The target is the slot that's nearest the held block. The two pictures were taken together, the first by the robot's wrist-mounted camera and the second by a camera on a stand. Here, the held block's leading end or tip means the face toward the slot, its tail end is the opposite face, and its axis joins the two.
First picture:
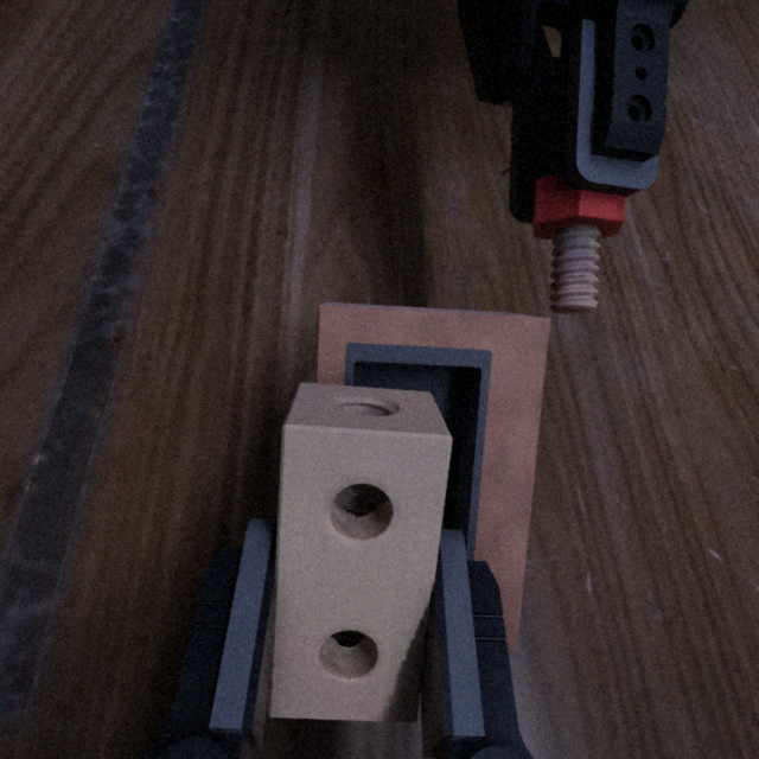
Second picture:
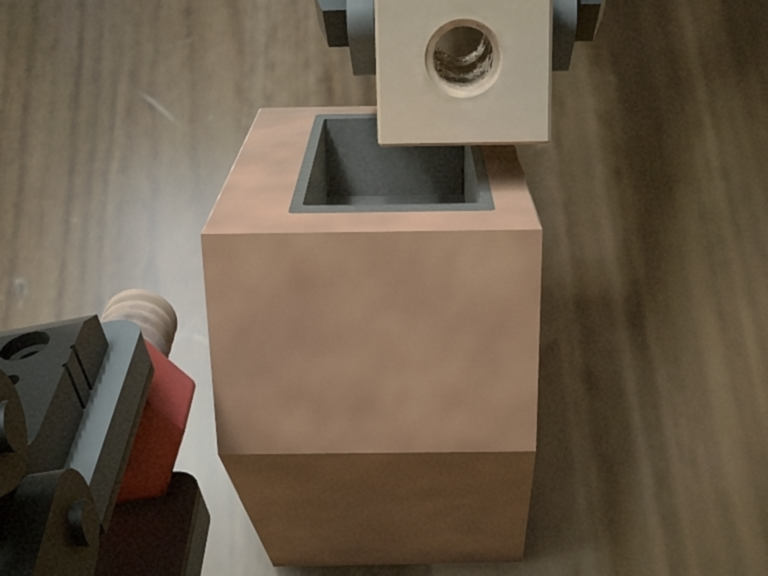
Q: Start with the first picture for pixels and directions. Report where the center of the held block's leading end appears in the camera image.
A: (354, 511)
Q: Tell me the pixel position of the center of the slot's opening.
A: (409, 489)
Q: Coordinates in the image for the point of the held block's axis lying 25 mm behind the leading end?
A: (354, 572)
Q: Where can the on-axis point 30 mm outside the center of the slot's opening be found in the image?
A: (424, 542)
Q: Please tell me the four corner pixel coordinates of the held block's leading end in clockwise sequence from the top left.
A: (298, 381), (431, 391), (404, 626), (285, 620)
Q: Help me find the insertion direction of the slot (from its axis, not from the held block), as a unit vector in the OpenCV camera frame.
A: [-0.04, -0.15, 0.99]
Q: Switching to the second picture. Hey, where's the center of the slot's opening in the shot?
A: (393, 155)
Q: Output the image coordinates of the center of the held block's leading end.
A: (461, 119)
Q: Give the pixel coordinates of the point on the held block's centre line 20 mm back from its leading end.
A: (460, 15)
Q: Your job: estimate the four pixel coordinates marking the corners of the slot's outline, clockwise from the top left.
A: (324, 118), (464, 116), (481, 203), (302, 205)
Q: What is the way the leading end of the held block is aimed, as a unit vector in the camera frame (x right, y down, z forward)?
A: [0.02, 0.96, 0.28]
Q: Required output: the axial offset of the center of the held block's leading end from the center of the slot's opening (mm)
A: 6.0 mm
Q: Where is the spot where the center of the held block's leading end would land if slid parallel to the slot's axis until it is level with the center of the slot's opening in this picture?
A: (461, 149)
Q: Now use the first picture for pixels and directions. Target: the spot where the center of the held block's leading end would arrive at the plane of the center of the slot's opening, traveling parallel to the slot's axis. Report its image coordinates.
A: (354, 502)
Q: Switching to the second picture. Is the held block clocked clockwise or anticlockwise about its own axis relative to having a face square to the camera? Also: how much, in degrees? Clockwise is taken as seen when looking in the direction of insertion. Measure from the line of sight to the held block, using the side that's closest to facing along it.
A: anticlockwise, 1 degree
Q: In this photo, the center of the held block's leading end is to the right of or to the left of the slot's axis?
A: right
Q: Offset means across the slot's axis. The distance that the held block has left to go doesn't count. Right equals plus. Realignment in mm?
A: -13.3 mm
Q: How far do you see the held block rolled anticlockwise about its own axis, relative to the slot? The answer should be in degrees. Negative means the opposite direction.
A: -2
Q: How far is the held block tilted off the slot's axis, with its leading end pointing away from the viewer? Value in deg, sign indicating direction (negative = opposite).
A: -5
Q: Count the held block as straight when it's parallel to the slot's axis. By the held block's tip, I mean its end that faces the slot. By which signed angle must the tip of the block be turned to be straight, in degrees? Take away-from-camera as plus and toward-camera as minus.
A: +5°
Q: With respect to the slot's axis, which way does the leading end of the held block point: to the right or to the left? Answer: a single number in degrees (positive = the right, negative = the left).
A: 0
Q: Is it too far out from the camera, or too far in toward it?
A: Too far out from the camera, 4.1 mm.
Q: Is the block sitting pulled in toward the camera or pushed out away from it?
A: Pushed out away from the camera, 4.1 mm.
